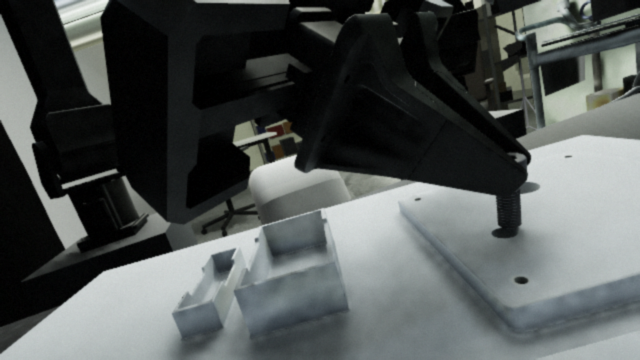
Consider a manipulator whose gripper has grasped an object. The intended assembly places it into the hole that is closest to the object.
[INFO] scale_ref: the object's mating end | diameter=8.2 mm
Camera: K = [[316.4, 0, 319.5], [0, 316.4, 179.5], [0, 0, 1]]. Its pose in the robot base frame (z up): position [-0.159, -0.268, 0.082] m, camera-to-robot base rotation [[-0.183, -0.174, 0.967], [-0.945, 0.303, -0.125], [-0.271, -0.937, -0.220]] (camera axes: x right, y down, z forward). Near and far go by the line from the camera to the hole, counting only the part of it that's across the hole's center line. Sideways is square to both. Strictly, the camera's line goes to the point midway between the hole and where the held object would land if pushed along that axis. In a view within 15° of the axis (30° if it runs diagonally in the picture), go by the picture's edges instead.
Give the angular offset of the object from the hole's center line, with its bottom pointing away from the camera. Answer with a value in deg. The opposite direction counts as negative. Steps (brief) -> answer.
If it were straight, the object would be seen about 64° from end-on
It's seen about 60° from end-on
Its rear end leans 64 - 60 = 4° nearer to the camera, so its bottom points further from the camera
=> 4
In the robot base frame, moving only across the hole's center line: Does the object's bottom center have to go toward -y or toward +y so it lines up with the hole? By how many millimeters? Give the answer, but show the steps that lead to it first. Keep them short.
Move to the right ≈ -2.2 mm, along [-0.61, -0.79, 0.00]
Move further from the camera ≈ -3.6 mm, along [0.79, -0.61, 0.00]
y: -2.2 × -0.79 + -3.6 × -0.61 = 3.9 mm
=> +y, 3.9 mm
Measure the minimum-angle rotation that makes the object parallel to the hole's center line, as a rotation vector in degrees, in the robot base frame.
[-1, 6, 0]
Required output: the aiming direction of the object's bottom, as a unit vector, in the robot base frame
[0.10, 0.02, -0.99]
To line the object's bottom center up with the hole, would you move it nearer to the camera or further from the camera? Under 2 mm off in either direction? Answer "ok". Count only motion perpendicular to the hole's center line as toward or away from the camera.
nearer
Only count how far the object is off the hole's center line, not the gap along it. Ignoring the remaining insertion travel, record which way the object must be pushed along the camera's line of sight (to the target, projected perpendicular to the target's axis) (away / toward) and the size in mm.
Toward, 3.6 mm
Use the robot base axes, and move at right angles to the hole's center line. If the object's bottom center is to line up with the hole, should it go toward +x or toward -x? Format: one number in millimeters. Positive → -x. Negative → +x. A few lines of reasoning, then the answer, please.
Move to the right ≈ -2.2 mm, along [-0.61, -0.79, 0.00]
Move further from the camera ≈ -3.6 mm, along [0.79, -0.61, 0.00]
x: -2.2 × -0.61 + -3.6 × 0.79 = -1.5 mm
=> 1.5
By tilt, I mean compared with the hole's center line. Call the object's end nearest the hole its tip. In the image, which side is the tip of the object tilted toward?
Left
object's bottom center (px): [509, 223]
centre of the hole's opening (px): [504, 232]
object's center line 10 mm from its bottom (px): [508, 201]
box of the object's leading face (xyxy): [497, 218, 521, 229]
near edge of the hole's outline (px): [505, 238]
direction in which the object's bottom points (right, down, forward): [0.24, 0.92, 0.31]
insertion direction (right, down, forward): [0.27, 0.94, 0.22]
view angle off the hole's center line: 63°
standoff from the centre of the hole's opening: 1.9 mm
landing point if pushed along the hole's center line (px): [510, 228]
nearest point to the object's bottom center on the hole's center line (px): [503, 228]
